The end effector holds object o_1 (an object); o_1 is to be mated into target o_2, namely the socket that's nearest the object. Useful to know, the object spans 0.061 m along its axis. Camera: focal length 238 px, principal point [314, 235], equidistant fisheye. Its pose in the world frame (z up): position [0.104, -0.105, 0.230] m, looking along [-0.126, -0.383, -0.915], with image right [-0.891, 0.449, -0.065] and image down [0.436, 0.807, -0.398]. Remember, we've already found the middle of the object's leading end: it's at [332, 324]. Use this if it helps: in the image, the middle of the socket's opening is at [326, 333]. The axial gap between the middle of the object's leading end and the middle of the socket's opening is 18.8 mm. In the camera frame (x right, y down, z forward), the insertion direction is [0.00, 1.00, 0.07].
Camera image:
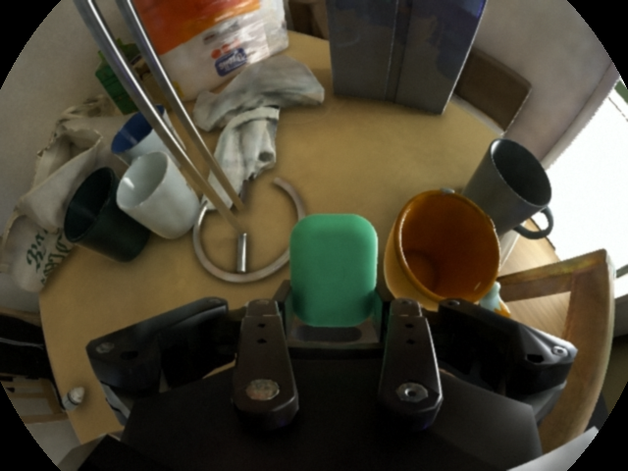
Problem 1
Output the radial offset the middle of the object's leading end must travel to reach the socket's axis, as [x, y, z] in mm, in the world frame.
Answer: [-2.6, -11.9, -22.8]

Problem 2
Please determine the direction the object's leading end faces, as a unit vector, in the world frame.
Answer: [0.41, 0.76, -0.50]

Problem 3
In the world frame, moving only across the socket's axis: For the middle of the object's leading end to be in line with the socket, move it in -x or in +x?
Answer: -x

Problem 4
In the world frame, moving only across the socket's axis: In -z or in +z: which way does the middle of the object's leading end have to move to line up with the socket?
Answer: -z

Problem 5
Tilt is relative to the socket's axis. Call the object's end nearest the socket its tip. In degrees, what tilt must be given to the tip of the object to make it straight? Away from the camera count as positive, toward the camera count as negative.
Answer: -3°

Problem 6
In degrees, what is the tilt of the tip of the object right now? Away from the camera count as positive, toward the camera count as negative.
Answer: +3°

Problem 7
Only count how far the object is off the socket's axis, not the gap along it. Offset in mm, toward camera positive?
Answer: 26 mm

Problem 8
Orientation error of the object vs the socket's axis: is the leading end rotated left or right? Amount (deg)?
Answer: 0 deg
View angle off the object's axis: 62 deg
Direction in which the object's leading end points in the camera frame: [0.01, 0.99, 0.11]
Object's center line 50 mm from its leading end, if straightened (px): [334, 234]
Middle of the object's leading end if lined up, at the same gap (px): [327, 308]
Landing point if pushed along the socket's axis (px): [331, 352]
